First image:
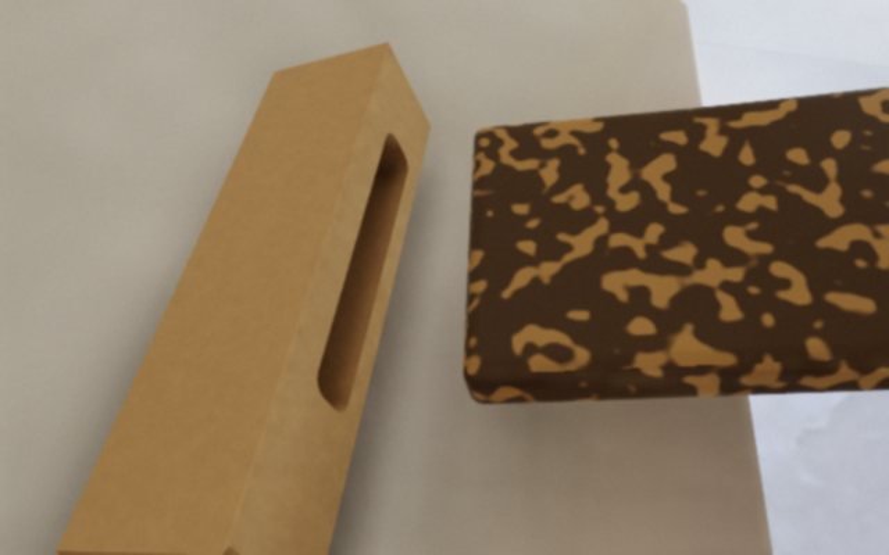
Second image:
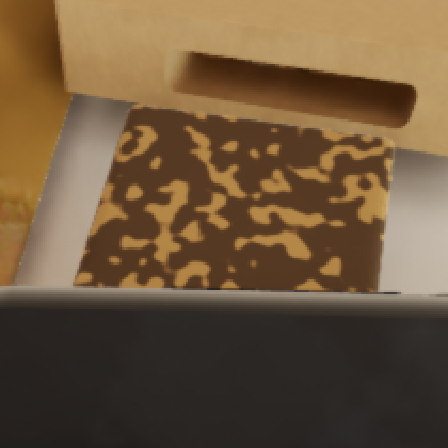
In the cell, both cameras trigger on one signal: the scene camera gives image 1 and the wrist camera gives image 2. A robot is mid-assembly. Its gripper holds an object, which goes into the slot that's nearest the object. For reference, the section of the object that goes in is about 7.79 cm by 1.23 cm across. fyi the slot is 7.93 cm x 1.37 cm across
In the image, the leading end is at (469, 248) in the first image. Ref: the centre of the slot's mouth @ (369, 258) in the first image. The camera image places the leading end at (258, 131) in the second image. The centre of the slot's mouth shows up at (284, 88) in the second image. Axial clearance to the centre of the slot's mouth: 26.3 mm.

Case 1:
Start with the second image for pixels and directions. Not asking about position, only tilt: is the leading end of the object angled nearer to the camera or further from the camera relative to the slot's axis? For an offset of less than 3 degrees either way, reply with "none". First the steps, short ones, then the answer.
If it were straight, the object would be seen about 32° from end-on
It's seen about 43° from end-on
Its back end leans 43 - 32 = 11° further from the camera, so its leading end points nearer to the camera
=> nearer

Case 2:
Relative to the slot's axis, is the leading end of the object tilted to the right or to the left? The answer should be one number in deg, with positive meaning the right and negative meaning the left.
-9

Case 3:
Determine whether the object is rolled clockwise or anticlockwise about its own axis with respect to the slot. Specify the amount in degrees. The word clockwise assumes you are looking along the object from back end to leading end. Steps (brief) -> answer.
Across its leading end, its midline runs from (132, 113) to (390, 149)
Matched to the slot, that would run from (133, 118) to (392, 145)
So it's rolled about 3° clockwise
=> 3 degrees clockwise
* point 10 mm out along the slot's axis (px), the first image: (406, 252)
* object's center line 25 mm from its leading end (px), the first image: (582, 240)
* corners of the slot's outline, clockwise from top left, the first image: (389, 126), (409, 163), (344, 419), (313, 387)
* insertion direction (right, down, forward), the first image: [-0.92, 0.12, 0.38]
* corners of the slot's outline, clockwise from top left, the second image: (165, 47), (421, 86), (406, 130), (164, 90)
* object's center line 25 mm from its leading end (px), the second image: (243, 197)
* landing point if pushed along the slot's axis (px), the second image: (279, 86)
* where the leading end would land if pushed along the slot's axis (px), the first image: (367, 263)
